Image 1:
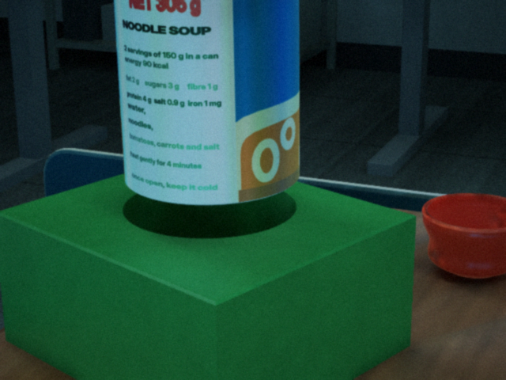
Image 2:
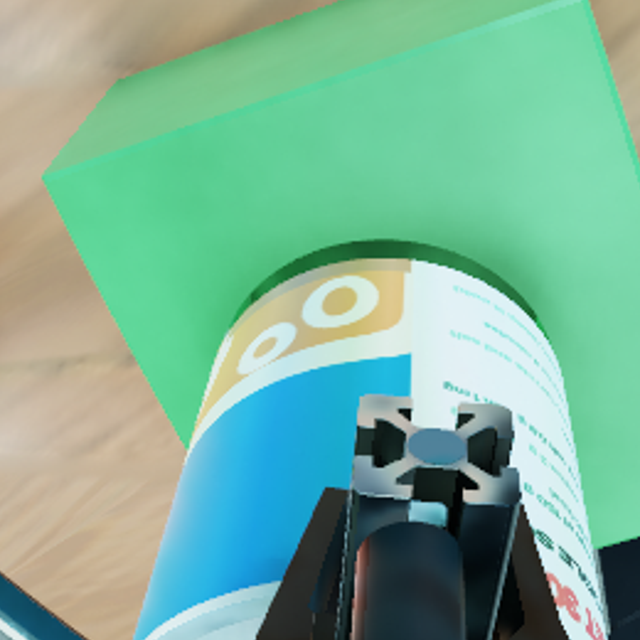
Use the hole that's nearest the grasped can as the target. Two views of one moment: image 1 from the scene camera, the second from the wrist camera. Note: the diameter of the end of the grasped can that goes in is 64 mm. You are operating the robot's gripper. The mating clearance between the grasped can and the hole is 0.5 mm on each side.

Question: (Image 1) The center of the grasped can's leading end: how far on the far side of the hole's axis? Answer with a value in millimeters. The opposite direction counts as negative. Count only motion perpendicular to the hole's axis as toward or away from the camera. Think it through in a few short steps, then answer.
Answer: Image 1: leading end at (212, 175), hole at (209, 206)
Image 2: leading end at (386, 412), hole at (387, 388)
Let g be the gap along the axis, d the offset away from image 1's camera, and s the offset to the right in image 1
s ≈ 1.2 mm
In image 1 it looks 11.2 mm out along the axis: 0.94 g + 0.34 d = 11.2
In image 2 it looks 4.3 mm out along the axis: 0.57 g + 0.77 d - 0.28 s = 4.3
Solving: g = 13.3 mm, d = -3.8 mm
Answer: -3.8
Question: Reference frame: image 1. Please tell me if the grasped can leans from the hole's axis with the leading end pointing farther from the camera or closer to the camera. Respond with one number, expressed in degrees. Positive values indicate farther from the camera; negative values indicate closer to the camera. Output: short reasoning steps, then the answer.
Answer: Leading end at (212, 175)
50 mm back along its center line: (208, 40)
If it were straight, that would be at (209, 40)
The difference has a component of 0.1 px closer to the camera
At about 0.55 px/mm, that's 0.1 / 0.55 = 0.2 mm
Its rear end leans asin(0.2 / 50) = 0° that way
Answer: 0
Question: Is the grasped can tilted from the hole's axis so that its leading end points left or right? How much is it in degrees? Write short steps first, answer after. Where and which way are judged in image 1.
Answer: Leading end at (212, 175)
50 mm back along its center line: (208, 40)
If it were straight, that would be at (209, 40)
The difference has a component of 1.5 px left
At about 2.85 px/mm, that's 1.5 / 2.85 = 0.5 mm
Its rear end leans asin(0.5 / 50) = 1° that way, so its leading end points right
Answer: right, 1°
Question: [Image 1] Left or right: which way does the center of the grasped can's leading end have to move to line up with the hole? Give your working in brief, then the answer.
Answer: Leading end at (212, 175), hole at (209, 206)
Gap along the axis ≈ 13.4 mm
Pushed straight in, it lands at (213, 209)
Its miss has a component of 3.2 px right
Scale that way ≈ 2.68 px/mm
Offset = 3.2 / 2.68 = 1.2 mm
Answer: left
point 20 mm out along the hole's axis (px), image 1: (208, 155)
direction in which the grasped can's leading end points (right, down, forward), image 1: [0.02, 0.94, 0.33]
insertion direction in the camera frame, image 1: [0.01, 0.94, 0.33]
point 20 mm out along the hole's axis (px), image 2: (381, 452)
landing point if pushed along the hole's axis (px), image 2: (389, 371)
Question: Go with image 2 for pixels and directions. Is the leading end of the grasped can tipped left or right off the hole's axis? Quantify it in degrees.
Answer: left, 1°
